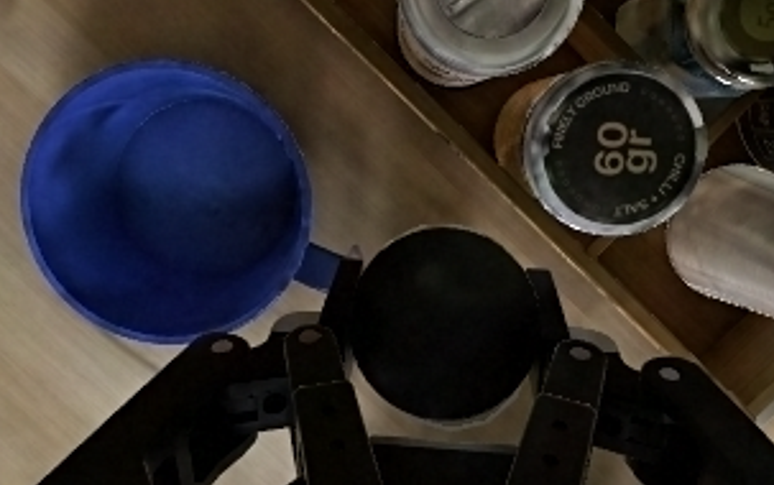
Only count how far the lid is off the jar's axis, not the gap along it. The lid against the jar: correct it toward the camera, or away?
away
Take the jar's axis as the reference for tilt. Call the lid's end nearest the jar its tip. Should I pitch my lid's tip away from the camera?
No.
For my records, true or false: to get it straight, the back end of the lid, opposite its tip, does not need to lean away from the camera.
False
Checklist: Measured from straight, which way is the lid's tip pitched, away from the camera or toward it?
The tip is pitched 8° away from the camera.
